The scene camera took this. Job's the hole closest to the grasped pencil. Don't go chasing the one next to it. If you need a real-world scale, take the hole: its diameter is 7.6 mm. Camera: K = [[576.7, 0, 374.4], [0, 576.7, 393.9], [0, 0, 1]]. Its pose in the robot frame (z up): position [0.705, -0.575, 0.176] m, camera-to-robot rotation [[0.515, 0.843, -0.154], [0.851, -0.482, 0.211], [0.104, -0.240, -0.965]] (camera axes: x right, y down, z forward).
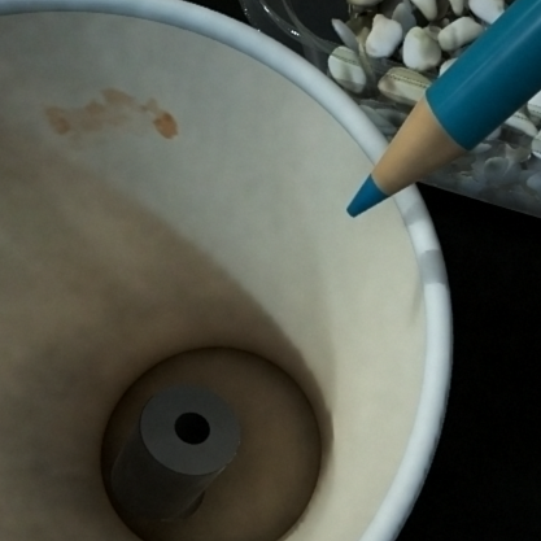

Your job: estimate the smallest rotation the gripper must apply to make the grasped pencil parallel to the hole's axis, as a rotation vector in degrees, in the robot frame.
[13, -4, 2]
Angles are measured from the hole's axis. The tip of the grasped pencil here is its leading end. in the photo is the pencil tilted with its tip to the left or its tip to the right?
left
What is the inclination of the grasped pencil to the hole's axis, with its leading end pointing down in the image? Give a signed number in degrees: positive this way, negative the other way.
4
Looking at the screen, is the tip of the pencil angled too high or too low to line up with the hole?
Too low
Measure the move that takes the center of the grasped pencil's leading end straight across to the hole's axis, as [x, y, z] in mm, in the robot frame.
[-5.3, 6.8, -4.0]
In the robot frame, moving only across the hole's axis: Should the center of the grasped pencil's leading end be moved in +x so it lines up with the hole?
no
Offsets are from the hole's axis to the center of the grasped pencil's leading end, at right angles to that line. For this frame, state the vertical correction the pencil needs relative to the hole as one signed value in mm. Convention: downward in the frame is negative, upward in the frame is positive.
+9.0 mm
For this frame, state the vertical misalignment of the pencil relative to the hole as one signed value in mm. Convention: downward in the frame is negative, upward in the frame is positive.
-9.0 mm
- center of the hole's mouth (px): [192, 428]
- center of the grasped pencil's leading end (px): [348, 214]
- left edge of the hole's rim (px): [174, 423]
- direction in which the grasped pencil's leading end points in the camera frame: [-0.69, 0.44, 0.57]
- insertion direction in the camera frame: [-0.52, 0.45, 0.73]
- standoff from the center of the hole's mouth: 74.7 mm
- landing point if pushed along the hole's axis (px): [170, 463]
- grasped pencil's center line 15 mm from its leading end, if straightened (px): [430, 101]
